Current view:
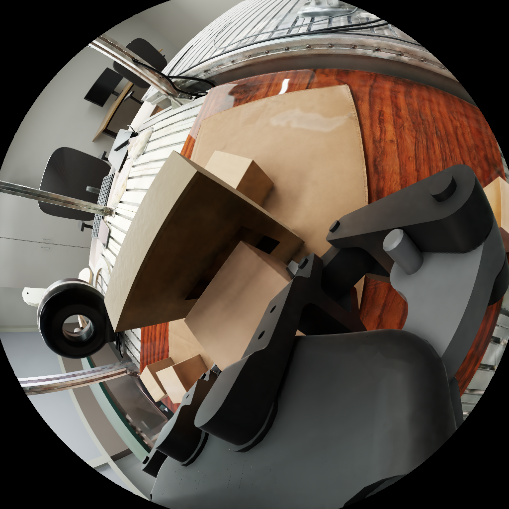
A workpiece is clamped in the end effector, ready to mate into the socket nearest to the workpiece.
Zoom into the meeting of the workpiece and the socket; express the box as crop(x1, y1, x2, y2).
crop(120, 170, 310, 360)
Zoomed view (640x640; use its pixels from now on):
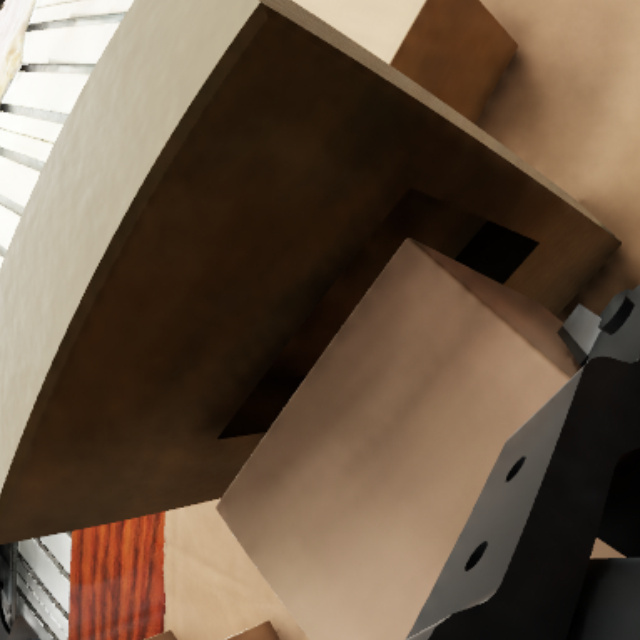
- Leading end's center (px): (397, 393)
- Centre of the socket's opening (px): (396, 330)
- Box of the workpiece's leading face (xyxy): [213, 234, 538, 507]
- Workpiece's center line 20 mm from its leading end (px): (465, 464)
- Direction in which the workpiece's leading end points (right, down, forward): [-0.67, -0.58, 0.46]
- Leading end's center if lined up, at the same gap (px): (428, 368)
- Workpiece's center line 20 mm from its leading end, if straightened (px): (461, 471)
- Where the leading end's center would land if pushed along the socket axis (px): (365, 354)

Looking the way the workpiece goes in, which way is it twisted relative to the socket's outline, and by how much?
Clockwise, 4.8°

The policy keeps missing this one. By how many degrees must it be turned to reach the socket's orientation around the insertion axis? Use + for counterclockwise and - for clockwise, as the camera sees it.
4.8°

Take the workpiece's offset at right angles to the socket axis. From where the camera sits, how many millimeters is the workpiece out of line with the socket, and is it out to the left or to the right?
8.1 mm, to the left

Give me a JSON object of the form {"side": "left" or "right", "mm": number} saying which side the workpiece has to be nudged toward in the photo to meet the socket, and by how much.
{"side": "right", "mm": 8.1}

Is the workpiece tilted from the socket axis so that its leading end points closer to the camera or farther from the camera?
Farther

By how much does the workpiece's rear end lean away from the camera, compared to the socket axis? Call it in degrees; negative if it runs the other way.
-6.5

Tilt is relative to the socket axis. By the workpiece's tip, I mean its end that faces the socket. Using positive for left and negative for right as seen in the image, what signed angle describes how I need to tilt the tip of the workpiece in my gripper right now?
-4.0°
